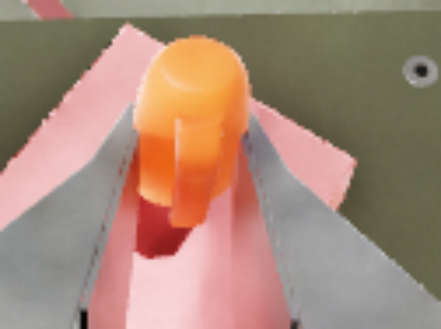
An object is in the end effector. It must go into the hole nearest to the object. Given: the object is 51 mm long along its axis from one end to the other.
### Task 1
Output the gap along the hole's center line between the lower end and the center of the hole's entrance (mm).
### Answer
6.8

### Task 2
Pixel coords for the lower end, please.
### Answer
(184, 175)

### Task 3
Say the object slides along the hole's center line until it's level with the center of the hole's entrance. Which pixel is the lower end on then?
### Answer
(185, 186)

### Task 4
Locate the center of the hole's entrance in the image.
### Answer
(154, 201)

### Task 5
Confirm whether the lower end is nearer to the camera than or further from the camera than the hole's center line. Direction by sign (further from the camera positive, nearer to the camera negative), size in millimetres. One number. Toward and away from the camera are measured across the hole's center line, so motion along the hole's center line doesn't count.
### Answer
2.4

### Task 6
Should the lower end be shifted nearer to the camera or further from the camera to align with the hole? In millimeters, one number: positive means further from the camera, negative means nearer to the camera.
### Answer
-2.4

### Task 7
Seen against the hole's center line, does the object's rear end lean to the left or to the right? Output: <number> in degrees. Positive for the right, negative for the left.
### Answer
4

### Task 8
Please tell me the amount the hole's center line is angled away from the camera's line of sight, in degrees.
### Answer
21

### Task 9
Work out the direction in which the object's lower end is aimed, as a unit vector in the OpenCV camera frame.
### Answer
[-0.07, 0.43, 0.90]

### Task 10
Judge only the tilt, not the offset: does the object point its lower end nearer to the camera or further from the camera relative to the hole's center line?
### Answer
further

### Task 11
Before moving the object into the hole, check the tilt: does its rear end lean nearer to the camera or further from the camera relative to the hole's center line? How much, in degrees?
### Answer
3° nearer

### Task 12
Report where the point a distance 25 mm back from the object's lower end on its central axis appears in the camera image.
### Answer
(190, 129)
